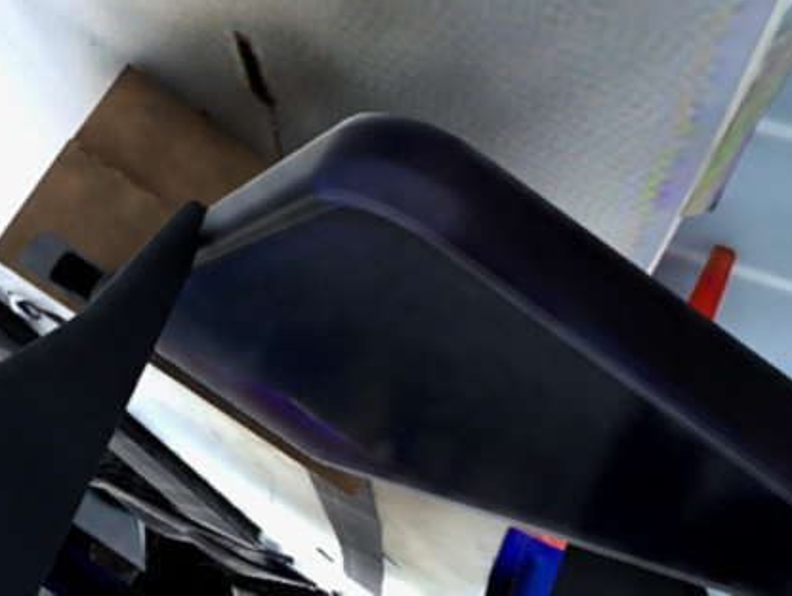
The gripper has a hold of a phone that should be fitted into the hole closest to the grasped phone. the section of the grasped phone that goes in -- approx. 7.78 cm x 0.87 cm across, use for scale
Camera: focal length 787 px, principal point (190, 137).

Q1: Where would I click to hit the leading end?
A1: (210, 369)

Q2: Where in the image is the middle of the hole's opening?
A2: (176, 343)

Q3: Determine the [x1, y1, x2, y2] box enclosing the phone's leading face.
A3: [95, 283, 321, 456]

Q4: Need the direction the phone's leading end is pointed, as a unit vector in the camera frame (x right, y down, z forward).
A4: [-0.25, 0.26, 0.93]

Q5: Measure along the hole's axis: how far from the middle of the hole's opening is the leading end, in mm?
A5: Hard to tell when looking along the axis: roughly 0 to 9 mm. A side view would settle it.

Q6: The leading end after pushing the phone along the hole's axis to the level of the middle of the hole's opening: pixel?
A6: (208, 367)

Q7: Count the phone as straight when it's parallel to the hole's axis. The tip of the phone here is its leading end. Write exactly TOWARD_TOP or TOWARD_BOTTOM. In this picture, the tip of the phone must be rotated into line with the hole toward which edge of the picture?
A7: TOWARD_TOP

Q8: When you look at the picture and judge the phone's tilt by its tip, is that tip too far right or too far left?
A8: The tip is too far left.

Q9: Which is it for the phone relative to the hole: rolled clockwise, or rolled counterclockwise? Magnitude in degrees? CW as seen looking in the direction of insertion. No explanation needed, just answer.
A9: clockwise, 1 deg

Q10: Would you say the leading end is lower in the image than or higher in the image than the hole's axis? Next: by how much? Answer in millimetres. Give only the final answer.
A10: lower, 6.7 mm

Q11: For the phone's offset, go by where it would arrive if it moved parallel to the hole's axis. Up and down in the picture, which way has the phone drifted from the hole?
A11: Down

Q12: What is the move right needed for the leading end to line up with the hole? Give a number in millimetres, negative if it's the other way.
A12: -9.0

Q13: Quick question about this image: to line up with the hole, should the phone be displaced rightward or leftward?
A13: It should be displaced leftward.
